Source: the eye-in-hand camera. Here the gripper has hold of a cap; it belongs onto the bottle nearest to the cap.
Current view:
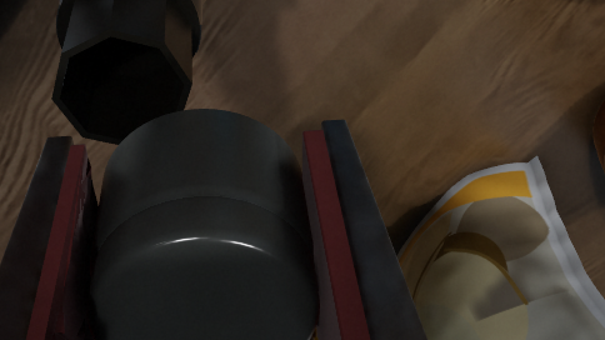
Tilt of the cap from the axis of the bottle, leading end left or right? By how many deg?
Right, 1 deg

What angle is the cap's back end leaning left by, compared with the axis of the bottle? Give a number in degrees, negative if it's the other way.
1
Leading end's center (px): [204, 192]
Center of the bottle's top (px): [122, 92]
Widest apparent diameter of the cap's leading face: 201 px
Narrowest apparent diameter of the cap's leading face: 156 px
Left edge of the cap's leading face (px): [102, 188]
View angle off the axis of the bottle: 32 deg
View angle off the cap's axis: 39 deg
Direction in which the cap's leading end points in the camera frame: [-0.08, -0.57, 0.82]
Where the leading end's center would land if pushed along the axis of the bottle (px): [201, 90]
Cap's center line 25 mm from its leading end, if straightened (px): [207, 312]
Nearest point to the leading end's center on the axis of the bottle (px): [109, 195]
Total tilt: 1 deg
